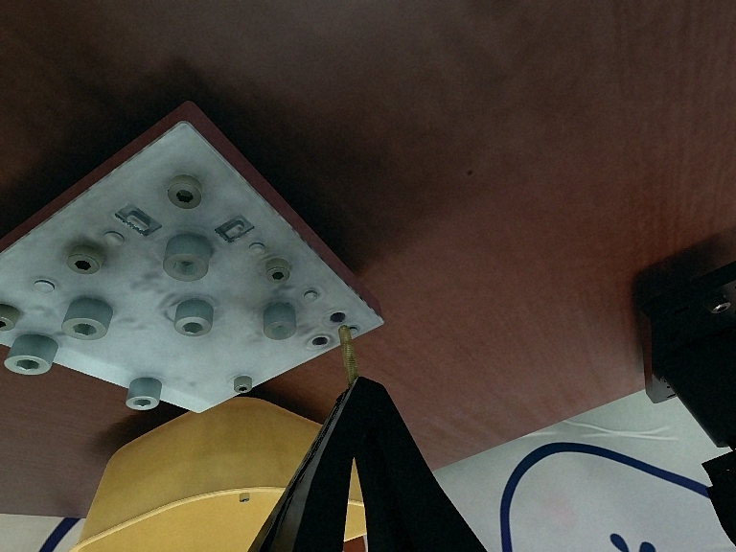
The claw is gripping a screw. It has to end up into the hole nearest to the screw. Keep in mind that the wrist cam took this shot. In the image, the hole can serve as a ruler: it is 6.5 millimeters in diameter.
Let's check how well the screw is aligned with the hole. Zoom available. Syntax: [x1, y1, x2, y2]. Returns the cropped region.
[270, 300, 380, 410]
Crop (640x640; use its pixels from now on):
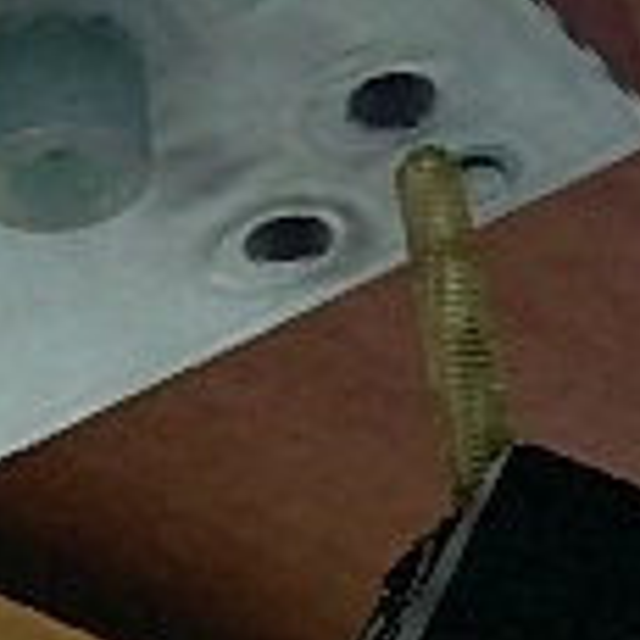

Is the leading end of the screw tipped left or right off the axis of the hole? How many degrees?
0°

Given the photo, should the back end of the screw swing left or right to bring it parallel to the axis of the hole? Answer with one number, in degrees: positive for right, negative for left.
0

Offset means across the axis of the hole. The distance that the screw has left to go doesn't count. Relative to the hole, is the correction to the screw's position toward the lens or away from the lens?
Toward the lens

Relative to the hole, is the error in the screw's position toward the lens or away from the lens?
Away from the lens
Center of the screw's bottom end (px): [425, 159]
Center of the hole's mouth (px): [391, 103]
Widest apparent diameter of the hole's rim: 90 px
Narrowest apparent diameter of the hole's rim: 54 px
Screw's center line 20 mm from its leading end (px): [471, 403]
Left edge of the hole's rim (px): [346, 112]
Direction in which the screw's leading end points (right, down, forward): [-0.20, -0.72, 0.67]
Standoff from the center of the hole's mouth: 0.37 cm
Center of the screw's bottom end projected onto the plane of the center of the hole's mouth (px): [417, 118]
